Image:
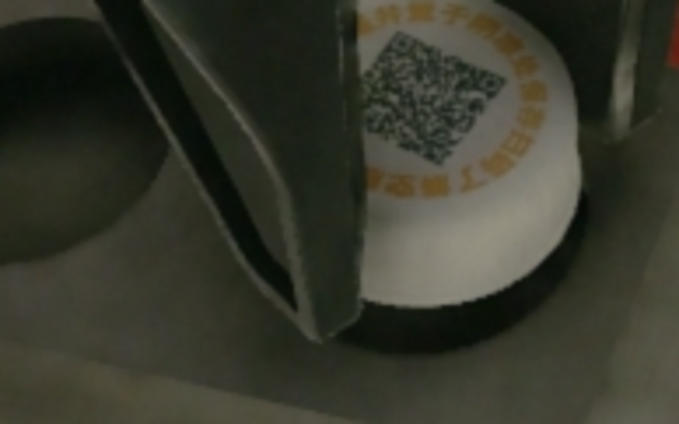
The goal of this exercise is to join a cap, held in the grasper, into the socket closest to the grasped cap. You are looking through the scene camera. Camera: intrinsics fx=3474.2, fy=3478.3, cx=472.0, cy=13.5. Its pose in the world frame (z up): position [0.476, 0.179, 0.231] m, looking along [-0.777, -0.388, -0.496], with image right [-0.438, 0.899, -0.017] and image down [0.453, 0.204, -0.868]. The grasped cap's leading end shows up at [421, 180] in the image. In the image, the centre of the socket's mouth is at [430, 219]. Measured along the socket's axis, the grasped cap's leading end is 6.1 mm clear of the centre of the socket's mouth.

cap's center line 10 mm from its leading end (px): [420, 115]
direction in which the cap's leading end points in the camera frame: [0.00, 0.66, 0.76]
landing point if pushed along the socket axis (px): [433, 216]
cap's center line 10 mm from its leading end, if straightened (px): [399, 119]

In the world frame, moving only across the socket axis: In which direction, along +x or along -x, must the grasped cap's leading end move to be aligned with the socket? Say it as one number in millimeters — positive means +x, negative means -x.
0.4

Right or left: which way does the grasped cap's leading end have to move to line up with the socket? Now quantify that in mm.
left, 0.4 mm

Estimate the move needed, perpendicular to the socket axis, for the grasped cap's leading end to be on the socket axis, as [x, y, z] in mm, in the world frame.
[0.4, -0.1, -0.2]

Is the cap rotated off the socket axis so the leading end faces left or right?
left

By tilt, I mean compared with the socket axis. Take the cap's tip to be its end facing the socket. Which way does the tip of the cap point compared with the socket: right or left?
Left

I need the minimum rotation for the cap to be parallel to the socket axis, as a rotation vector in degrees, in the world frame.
[8, 7, -4]
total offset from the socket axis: 0.5 mm
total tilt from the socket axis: 11 degrees
